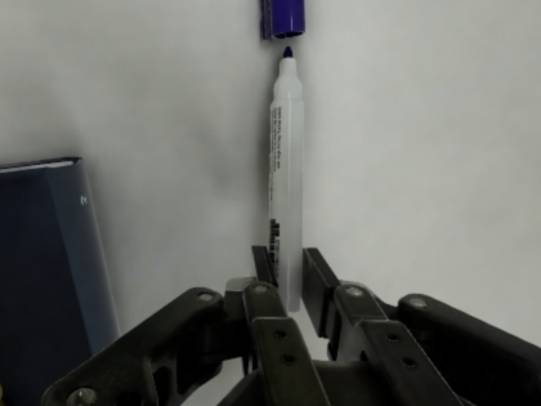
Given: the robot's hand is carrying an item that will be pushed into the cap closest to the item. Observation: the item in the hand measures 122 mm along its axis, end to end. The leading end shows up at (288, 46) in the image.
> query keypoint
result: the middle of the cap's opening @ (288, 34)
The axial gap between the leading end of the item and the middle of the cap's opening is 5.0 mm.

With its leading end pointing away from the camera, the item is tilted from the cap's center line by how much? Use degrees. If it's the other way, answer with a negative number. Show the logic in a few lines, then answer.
If it were straight, the item would be seen about 81° from end-on
It's seen about 59° from end-on
Its back end leans 81 - 59 = 22° towards the camera, so its leading end points away from the camera
=> 22

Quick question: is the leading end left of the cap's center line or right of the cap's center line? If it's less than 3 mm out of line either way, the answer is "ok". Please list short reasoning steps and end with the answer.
Leading end at (288, 46), cap at (288, 34)
Gap along the axis ≈ 5.0 mm
Pushed straight in, it lands at (287, 35)
Its miss has a component of 0.6 px left
Scale that way ≈ 2.19 px/mm
Offset = 0.6 / 2.19 = 0.3 mm
=> ok

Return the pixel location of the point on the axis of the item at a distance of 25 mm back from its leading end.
(287, 97)

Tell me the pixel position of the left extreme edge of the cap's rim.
(274, 36)

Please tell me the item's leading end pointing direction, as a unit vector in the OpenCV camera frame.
[0.04, -0.99, 0.12]

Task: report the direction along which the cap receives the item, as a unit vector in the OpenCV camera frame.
[-0.09, -0.97, -0.24]

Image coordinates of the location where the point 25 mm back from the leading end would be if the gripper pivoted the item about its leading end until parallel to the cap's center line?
(290, 101)

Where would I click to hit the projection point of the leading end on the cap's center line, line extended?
(288, 46)
